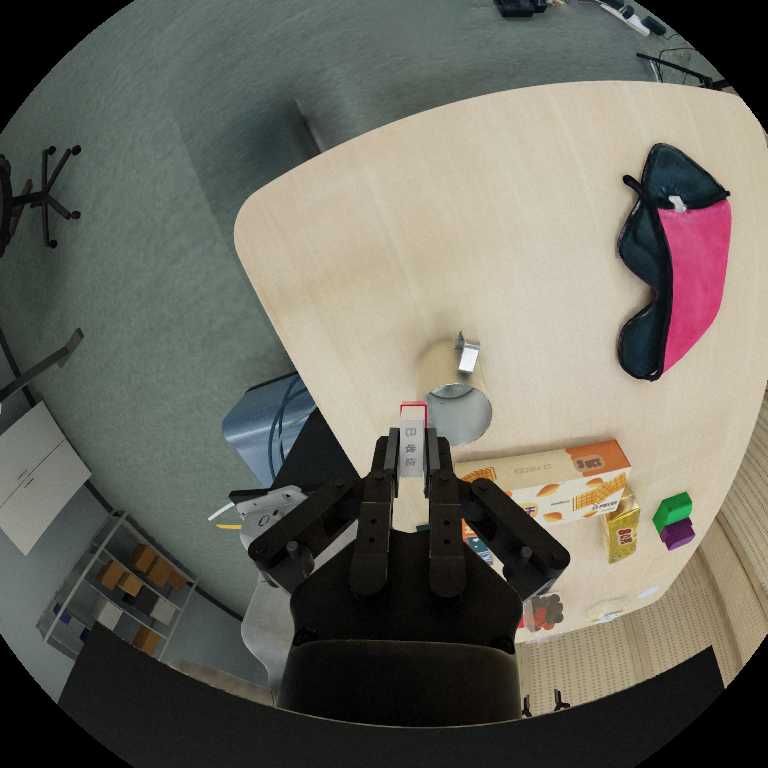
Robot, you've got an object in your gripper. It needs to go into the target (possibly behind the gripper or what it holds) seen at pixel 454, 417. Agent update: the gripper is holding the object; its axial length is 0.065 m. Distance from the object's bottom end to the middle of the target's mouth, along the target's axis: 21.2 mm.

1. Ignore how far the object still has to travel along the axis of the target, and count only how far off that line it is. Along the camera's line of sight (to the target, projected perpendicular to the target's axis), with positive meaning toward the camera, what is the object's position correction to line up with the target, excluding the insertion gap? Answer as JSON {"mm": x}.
{"mm": -7}
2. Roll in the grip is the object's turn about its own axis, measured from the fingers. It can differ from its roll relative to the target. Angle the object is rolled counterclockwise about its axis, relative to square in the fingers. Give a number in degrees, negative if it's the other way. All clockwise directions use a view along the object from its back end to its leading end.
+1
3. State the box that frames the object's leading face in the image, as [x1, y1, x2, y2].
[402, 400, 426, 451]
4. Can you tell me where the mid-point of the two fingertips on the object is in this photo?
(412,447)
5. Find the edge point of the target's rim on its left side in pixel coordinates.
(416,417)
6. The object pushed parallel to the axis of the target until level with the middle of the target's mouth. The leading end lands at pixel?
(415,410)
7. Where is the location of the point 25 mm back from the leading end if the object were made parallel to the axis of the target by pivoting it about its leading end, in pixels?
(412,449)
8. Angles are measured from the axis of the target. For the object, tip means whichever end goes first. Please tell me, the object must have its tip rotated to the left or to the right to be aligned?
To the right.
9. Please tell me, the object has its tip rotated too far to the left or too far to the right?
Too far to the left.
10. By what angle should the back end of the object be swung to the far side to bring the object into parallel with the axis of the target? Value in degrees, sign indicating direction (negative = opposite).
+26
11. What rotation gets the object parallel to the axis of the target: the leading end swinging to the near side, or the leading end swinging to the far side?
near side
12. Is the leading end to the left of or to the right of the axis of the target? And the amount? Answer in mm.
31 mm left
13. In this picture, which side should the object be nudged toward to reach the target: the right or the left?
It should be nudged toward the right.
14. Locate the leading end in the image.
(414,426)
